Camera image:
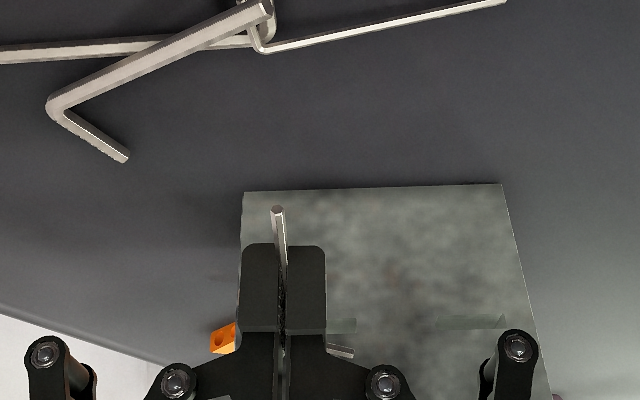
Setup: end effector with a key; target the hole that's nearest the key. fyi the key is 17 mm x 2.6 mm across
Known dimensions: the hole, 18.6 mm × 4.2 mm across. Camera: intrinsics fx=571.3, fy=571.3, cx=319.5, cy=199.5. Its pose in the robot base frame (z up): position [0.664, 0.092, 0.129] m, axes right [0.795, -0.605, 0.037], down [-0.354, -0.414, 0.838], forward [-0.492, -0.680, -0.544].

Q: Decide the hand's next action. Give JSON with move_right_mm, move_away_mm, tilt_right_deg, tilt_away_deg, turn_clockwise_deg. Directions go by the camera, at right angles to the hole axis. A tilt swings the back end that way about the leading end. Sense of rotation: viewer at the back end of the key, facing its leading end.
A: {"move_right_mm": 0.2, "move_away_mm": 6.8, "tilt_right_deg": -1, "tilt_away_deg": -5, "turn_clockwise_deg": -16}

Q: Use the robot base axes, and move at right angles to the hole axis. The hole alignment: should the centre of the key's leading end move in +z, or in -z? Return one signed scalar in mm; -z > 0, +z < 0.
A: 7

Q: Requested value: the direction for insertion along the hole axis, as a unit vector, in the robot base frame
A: [-0.59, -0.81, 0.00]

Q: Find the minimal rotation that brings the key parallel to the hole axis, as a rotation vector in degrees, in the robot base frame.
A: [4, -3, 1]

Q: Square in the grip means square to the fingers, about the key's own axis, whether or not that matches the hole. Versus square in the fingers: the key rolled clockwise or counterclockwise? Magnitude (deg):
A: Clockwise, 15°

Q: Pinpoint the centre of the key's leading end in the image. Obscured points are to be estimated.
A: (321, 348)

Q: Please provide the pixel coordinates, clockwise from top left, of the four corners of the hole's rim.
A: (286, 320), (356, 317), (357, 333), (286, 335)

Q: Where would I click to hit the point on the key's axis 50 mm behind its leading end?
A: (319, 235)

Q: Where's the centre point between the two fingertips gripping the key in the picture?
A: (287, 256)

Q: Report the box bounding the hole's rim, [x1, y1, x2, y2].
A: [286, 317, 357, 335]

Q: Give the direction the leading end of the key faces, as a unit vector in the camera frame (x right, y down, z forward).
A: [0.01, 0.62, 0.79]

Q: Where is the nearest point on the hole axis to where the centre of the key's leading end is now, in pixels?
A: (321, 322)

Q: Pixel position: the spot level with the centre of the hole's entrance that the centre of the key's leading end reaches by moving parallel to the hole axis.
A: (322, 352)

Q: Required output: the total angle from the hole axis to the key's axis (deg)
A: 5°
